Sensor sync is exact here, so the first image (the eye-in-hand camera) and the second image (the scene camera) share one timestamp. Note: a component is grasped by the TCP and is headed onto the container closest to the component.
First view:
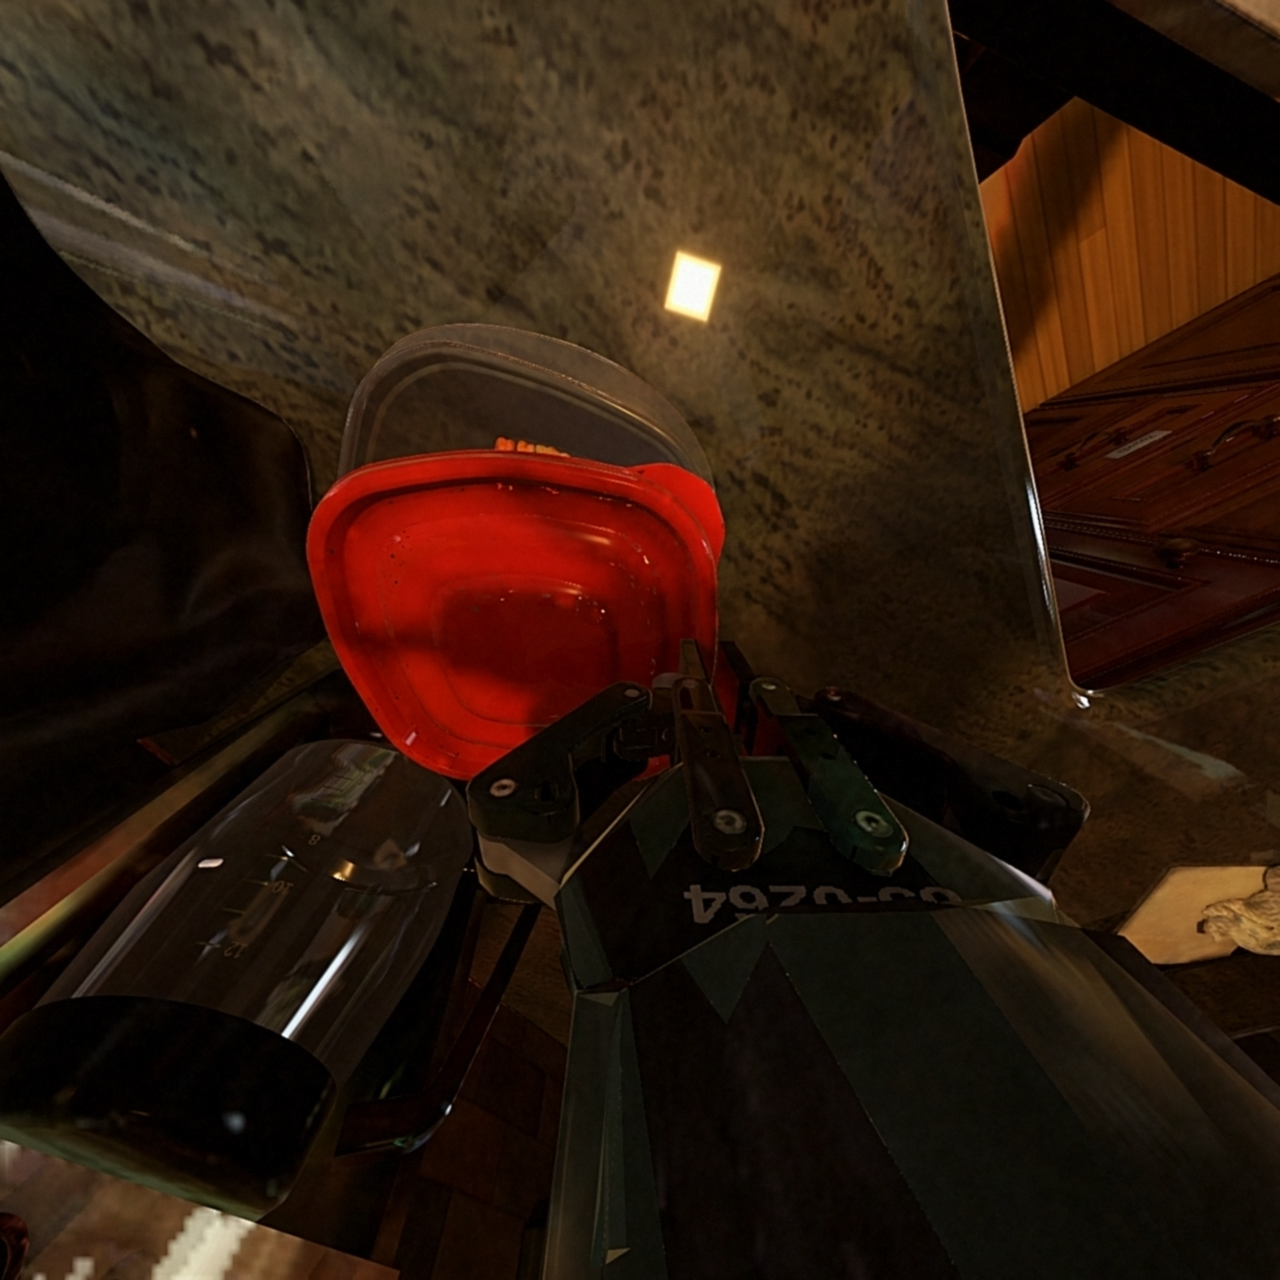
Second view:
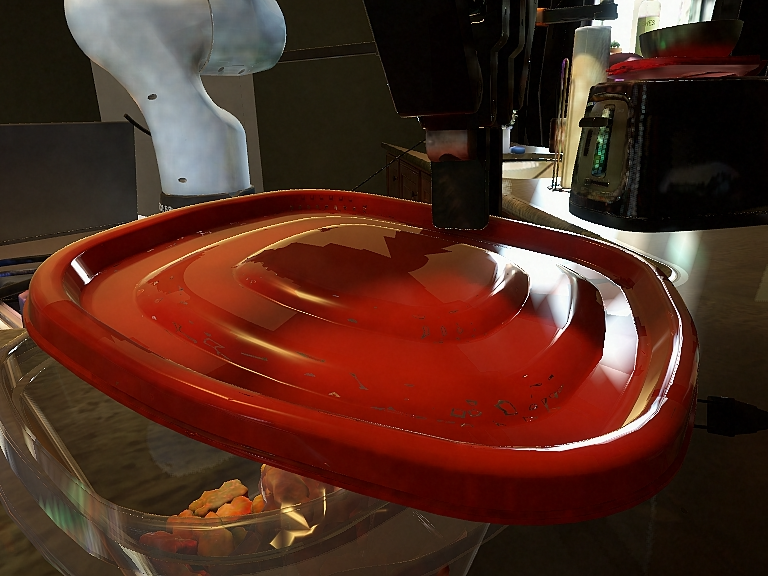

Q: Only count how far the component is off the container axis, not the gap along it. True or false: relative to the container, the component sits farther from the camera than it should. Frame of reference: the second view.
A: False
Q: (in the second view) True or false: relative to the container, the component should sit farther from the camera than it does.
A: True
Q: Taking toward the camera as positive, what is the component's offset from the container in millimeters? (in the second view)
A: 7.6 mm
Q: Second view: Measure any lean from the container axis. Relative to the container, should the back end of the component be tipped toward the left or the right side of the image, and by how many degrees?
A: Toward the left side, 6 degrees
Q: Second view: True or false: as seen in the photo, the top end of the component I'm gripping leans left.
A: False
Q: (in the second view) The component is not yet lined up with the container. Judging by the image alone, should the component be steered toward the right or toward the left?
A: Toward the left
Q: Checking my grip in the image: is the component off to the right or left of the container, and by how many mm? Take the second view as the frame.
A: Right, 30.3 mm
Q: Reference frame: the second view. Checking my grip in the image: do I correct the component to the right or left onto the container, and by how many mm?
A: Left, 30.3 mm
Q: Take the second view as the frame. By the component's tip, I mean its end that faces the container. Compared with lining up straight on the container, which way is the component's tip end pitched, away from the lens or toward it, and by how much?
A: Away from the lens, 5°
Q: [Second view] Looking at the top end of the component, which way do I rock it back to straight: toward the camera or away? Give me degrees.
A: Away from the camera, 5°
